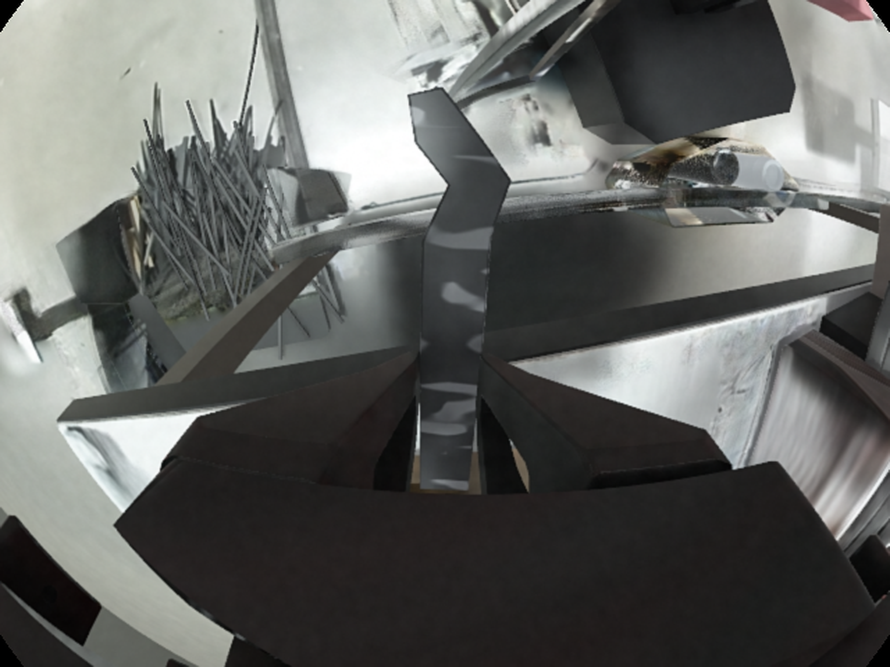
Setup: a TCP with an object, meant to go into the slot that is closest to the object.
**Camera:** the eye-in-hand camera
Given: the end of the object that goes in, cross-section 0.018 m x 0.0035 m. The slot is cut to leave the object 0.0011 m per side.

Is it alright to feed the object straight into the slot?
No. Tilt the object's tail end 5 deg left, pivoting on its leading end. Turn it 3 deg counterclockwise, as seen from its tail end. Shift the object 4.2 mm left. Then slide it straight in.
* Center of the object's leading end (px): (444, 487)
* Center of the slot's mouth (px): (432, 488)
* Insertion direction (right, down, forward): [0.05, 0.89, 0.45]
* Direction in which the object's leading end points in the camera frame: [-0.03, 0.89, 0.45]
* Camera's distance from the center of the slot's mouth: 14.3 cm
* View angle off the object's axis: 39 deg

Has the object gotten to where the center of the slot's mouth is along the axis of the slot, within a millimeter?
Yes
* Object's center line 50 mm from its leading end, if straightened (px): (435, 376)
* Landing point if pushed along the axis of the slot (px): (444, 488)
